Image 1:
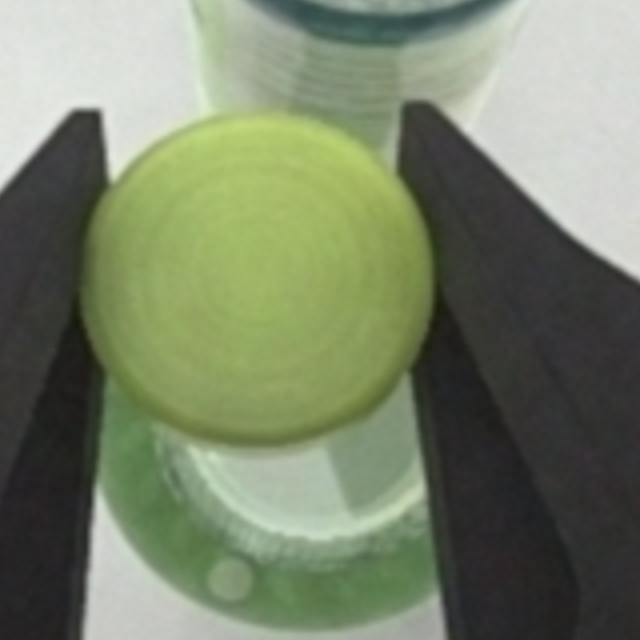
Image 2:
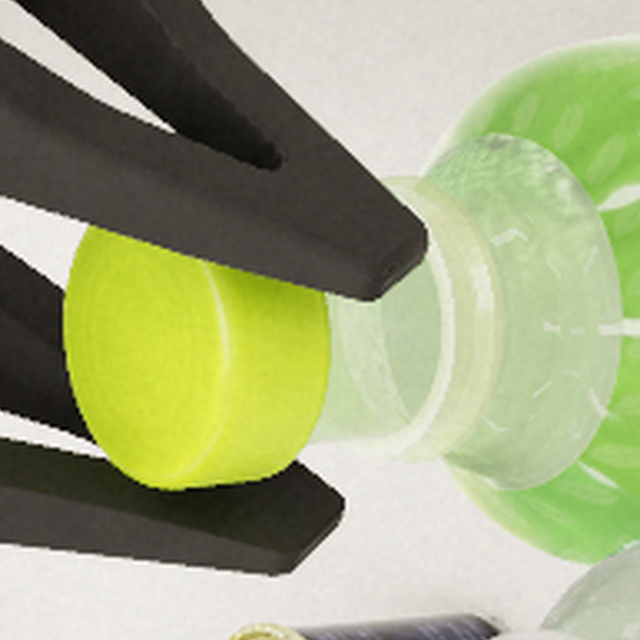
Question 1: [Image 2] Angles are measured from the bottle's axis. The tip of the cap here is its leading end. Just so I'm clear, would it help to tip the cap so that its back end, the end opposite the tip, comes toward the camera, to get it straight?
No
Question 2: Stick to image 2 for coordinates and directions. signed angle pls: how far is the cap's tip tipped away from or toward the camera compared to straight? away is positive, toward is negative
+2°
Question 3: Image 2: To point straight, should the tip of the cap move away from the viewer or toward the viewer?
toward
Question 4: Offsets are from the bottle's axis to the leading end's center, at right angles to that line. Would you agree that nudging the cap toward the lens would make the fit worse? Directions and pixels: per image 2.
Yes
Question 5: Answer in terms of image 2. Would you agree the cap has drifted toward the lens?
Yes
